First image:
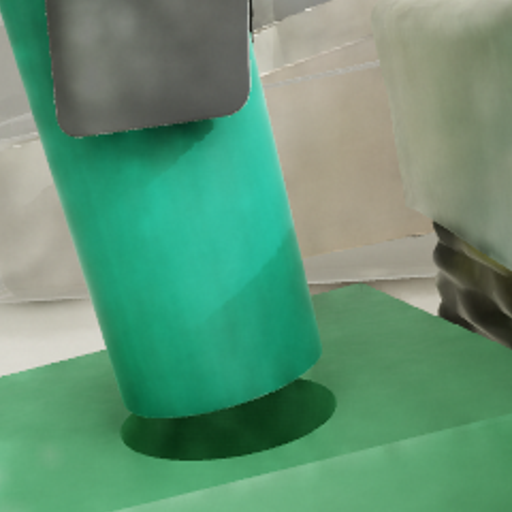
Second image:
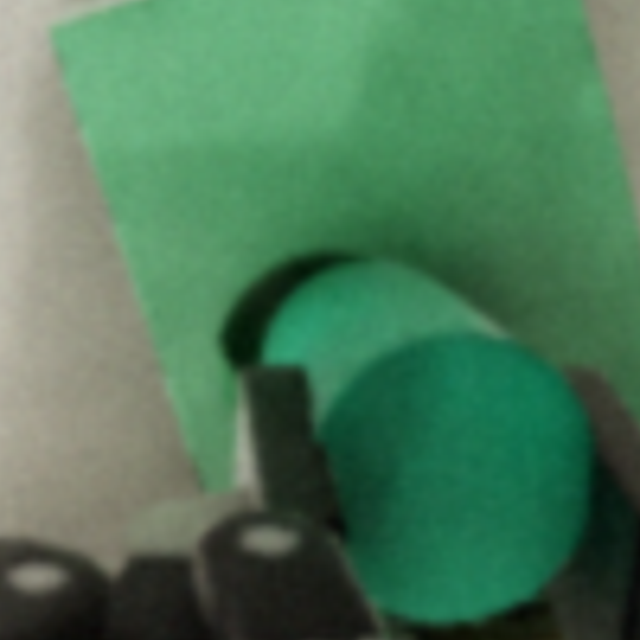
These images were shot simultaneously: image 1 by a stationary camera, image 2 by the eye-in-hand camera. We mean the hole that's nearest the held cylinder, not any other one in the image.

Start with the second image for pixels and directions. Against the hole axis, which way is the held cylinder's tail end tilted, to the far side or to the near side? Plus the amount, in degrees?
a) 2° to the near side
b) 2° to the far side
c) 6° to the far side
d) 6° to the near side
d
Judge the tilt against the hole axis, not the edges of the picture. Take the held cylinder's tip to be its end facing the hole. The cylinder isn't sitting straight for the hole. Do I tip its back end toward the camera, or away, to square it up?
Away
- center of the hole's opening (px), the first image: (224,414)
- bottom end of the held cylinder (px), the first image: (220,377)
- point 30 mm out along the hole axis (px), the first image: (194,204)
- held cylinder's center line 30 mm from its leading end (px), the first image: (164,174)
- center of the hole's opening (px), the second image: (327,360)
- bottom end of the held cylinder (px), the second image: (368,367)
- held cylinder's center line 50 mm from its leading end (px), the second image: (436,457)
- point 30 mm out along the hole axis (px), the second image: (348,435)
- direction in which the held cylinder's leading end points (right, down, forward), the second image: [0.03, -0.12, 0.99]
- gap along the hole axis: 3.9 mm
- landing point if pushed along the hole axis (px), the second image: (364,358)
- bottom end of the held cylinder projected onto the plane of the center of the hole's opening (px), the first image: (223,402)
